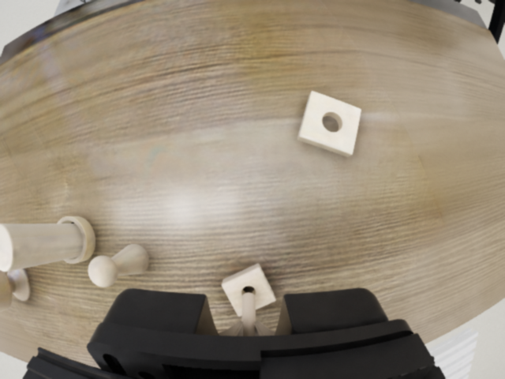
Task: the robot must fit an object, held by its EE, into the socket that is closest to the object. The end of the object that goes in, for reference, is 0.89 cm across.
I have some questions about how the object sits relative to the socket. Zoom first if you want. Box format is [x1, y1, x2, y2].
[200, 250, 300, 350]
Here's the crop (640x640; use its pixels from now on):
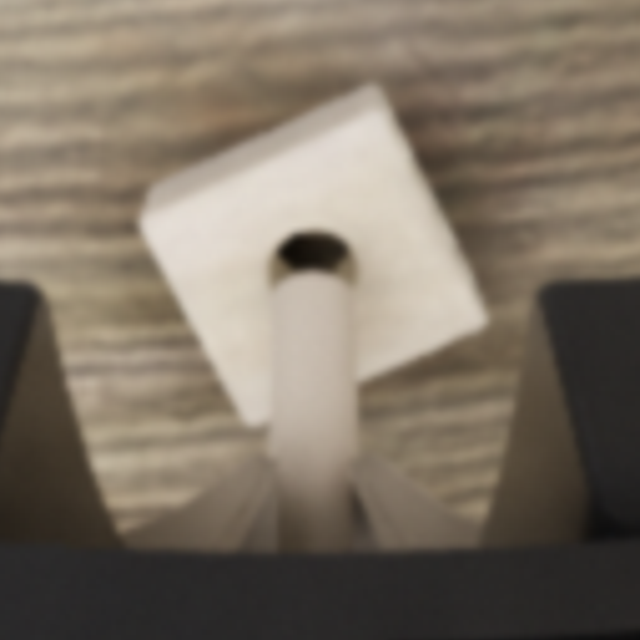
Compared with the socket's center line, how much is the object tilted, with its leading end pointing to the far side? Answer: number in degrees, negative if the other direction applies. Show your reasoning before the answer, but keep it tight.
Leading end at [313, 294]
30 mm back along its center line: [311, 532]
If it were straight, that would be at [316, 398]
The difference has a component of 154.7 px to the far side
At about 9.5 px/mm, that's 154.7 / 9.5 = 16.3 mm
Its back end leans asin(16.3 / 30) = 33° that way, so its leading end points to the near side
Answer: -33
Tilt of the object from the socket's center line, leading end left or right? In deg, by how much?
Right, 2°
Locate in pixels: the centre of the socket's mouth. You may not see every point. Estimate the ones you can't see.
[313, 273]
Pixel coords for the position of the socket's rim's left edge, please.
[269, 274]
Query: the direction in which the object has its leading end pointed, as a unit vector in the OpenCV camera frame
[0.00, -0.46, 0.89]
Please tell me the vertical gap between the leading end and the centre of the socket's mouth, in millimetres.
6.1 mm
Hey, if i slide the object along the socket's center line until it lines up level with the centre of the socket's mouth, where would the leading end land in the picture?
[313, 277]
